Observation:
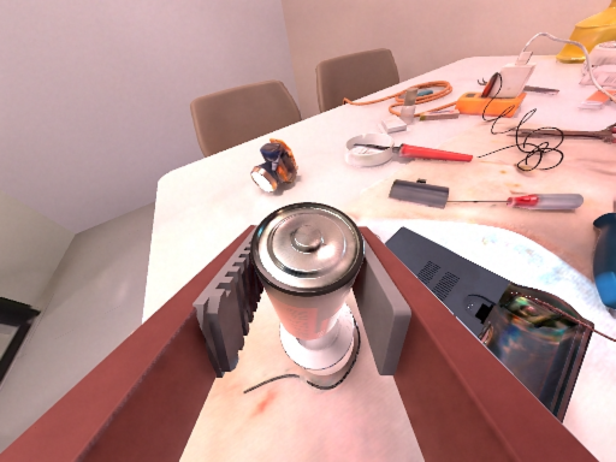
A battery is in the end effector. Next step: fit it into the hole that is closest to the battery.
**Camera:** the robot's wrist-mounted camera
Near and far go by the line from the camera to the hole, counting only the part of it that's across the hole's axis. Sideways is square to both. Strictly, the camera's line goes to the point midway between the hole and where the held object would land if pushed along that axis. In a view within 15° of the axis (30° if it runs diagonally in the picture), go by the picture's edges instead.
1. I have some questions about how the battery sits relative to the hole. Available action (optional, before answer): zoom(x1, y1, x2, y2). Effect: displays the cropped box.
zoom(160, 160, 420, 420)
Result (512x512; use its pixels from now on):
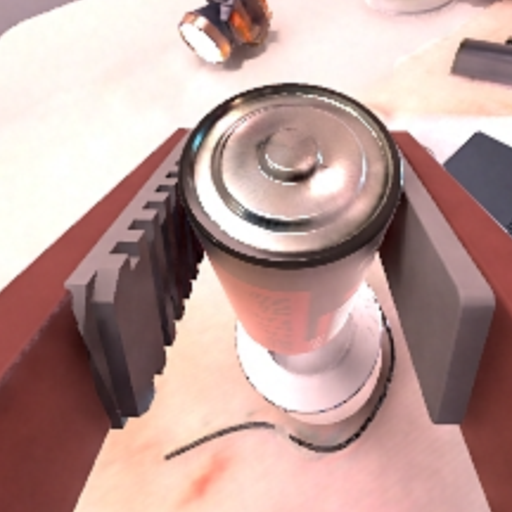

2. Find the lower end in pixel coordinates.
(292, 286)

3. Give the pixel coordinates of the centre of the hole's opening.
(306, 321)

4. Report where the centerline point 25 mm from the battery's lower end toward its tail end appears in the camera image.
(291, 248)

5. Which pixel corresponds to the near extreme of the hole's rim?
(328, 369)

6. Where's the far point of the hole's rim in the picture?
(287, 281)

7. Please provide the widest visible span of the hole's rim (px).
99

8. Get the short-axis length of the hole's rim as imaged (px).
90

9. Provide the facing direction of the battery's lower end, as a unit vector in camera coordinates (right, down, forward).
[0.01, 0.63, 0.77]

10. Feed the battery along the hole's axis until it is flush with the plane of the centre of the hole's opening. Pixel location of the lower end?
(315, 336)

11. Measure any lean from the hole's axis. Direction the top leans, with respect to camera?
Toward the camera.

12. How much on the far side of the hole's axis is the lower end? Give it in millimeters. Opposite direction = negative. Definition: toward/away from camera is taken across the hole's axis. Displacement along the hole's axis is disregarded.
-6.0

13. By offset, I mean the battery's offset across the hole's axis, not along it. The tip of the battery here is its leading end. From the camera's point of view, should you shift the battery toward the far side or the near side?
The far side

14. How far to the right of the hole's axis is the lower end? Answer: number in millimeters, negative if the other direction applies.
0.8

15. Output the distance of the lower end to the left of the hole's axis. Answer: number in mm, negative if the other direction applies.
-0.8
